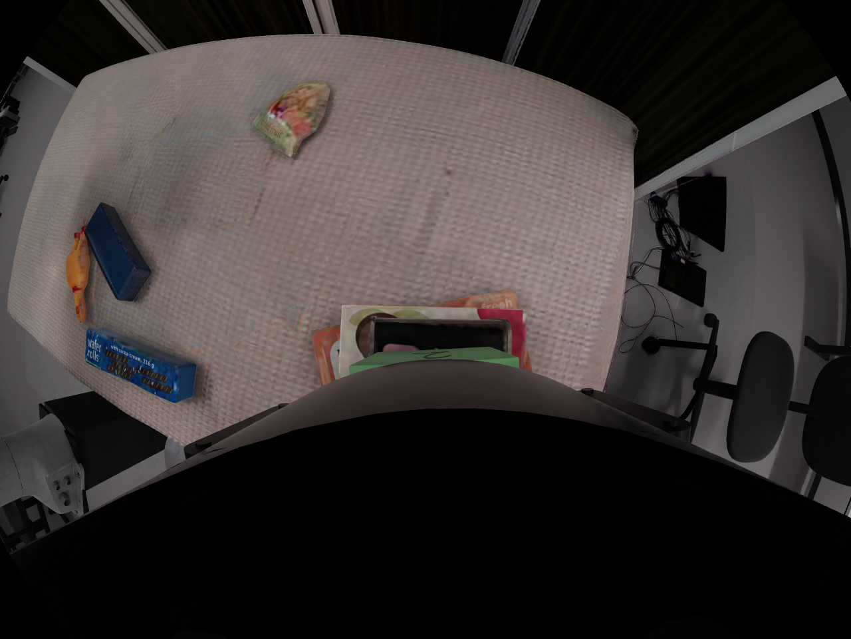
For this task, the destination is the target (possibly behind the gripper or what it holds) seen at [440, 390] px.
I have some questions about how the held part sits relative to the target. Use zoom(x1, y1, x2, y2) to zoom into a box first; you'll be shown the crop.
zoom(360, 270, 610, 520)
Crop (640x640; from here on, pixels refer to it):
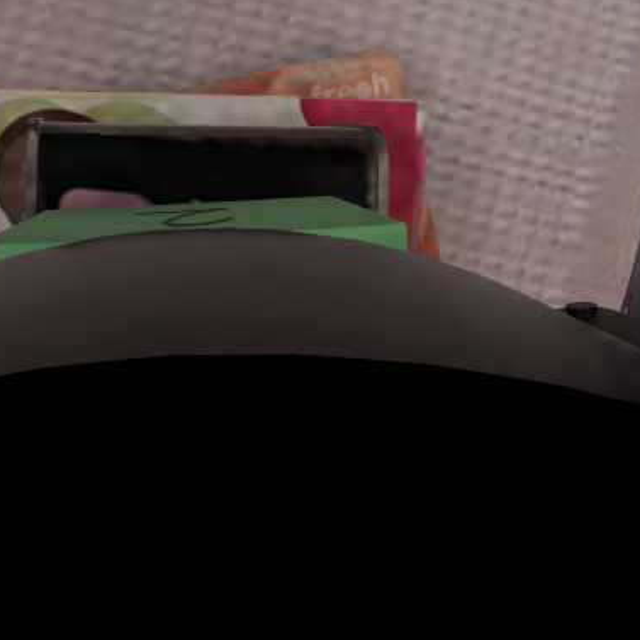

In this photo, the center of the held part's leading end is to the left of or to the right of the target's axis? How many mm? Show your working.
Leading end at (195, 346), target at (206, 307)
Gap along the axis ≈ 3.0 mm
Pushed straight on, it lands at (194, 343)
Its miss has a component of 11.3 px to the left
Scale that way ≈ 4.09 px/mm
Offset = 11.3 / 4.09 = 2.8 mm
Answer: 2.8 mm left

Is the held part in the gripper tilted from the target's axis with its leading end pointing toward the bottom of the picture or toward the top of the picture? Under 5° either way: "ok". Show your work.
Leading end at (195, 346)
10 mm back along its center line: (195, 356)
If it were straight, that would be at (198, 357)
The difference has a component of 0.8 px toward the top of the picture
At about 4.17 px/mm, that's 0.8 / 4.17 = 0.2 mm
Its back end leans asin(0.2 / 10) = 1° that way, so its leading end points toward the bottom of the picture
Answer: ok

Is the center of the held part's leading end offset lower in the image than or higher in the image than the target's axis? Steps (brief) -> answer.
Leading end at (195, 346), target at (206, 307)
Gap along the axis ≈ 3.0 mm
Pushed straight on, it lands at (194, 343)
Its miss has a component of 35.1 px toward the bottom of the picture
Scale that way ≈ 3.98 px/mm
Offset = 35.1 / 3.98 = 8.8 mm
Answer: lower

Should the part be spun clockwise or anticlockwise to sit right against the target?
clockwise

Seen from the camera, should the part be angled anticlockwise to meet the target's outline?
No

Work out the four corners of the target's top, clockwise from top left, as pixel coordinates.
(23, 144), (389, 149), (373, 450), (25, 453)

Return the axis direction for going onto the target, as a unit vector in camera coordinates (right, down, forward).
[-0.03, 0.00, 1.00]

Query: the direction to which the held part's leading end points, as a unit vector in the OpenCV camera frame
[0.02, 0.02, 1.00]
